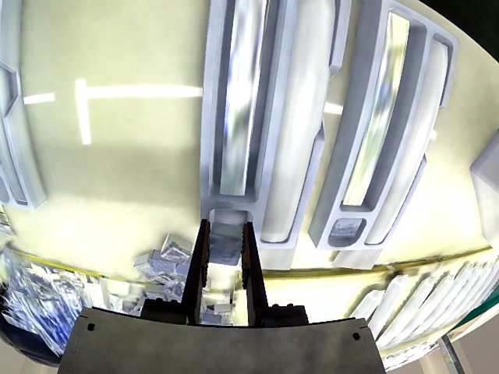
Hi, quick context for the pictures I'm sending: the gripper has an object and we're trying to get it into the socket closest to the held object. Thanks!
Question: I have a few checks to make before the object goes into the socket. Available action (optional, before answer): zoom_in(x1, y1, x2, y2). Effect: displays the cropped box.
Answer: zoom_in(180, 210, 280, 310)
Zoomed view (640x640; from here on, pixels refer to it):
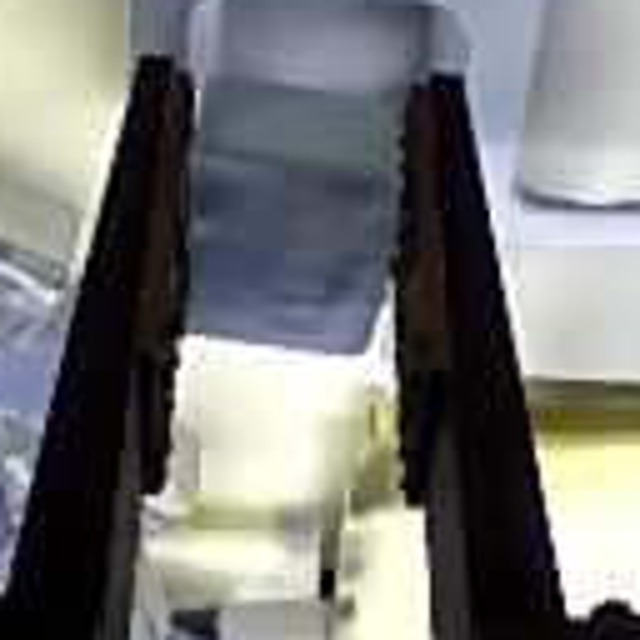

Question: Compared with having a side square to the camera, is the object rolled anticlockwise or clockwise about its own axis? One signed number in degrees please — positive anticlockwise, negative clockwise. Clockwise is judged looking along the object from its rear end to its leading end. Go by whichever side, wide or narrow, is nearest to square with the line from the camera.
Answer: -8

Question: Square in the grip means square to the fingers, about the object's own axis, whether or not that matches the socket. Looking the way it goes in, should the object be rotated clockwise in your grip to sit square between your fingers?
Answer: No

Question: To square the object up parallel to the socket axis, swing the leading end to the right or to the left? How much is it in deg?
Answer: 0°

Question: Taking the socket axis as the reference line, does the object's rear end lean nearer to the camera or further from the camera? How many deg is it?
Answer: 4° nearer

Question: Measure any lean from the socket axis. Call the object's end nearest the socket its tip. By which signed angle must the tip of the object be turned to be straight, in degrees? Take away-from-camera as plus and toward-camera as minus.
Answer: -4°

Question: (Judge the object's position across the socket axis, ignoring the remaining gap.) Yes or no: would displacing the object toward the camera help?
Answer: Yes
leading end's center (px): (287, 175)
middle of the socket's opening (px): (322, 100)
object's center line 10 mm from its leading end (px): (285, 225)
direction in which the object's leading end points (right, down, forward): [-0.05, -0.47, 0.88]
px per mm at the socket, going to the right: 7.3
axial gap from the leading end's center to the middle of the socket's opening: 13.1 mm
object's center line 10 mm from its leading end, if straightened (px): (284, 229)
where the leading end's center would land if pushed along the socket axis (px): (291, 110)
